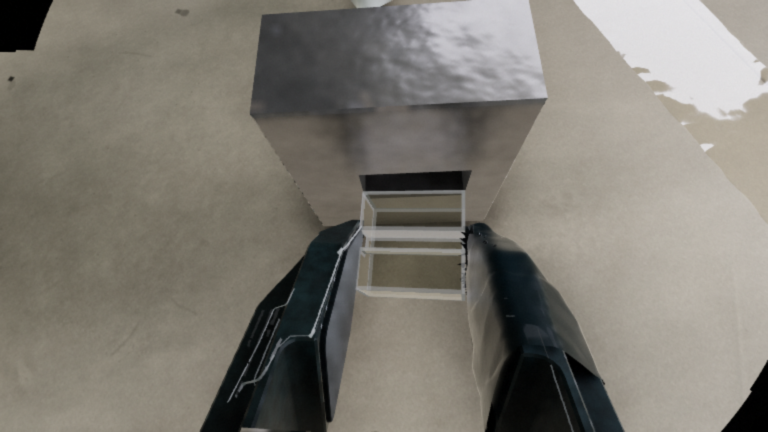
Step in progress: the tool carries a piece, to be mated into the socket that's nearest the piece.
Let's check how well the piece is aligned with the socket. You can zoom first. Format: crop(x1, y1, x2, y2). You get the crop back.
crop(310, 90, 540, 320)
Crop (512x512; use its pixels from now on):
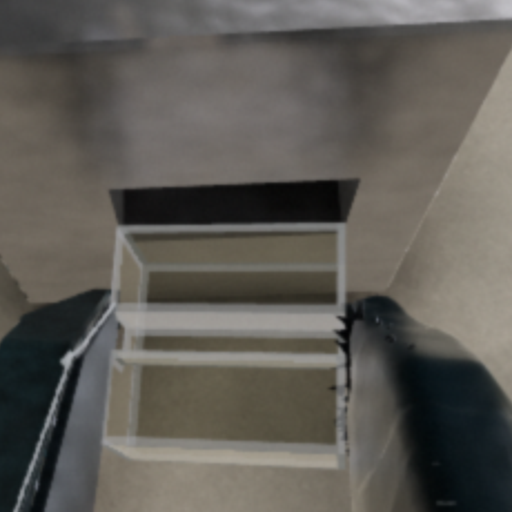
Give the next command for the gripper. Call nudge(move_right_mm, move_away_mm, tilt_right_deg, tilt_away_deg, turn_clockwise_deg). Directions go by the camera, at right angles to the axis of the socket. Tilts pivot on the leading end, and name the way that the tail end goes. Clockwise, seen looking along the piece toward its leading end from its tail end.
nudge(-0.1, -4.5, 5, -2, 7)
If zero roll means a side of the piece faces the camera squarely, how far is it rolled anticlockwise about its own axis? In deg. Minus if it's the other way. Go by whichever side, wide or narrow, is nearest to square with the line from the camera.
8
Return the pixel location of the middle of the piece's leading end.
(235, 245)
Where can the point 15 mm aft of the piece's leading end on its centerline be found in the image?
(230, 355)
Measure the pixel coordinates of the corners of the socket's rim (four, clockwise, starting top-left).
(108, 189), (360, 178), (342, 233), (123, 242)
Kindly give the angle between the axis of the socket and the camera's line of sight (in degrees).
65
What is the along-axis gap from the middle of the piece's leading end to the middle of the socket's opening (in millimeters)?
3
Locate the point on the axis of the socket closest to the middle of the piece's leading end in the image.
(233, 232)
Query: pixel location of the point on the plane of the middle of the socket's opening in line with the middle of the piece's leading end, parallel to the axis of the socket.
(234, 226)
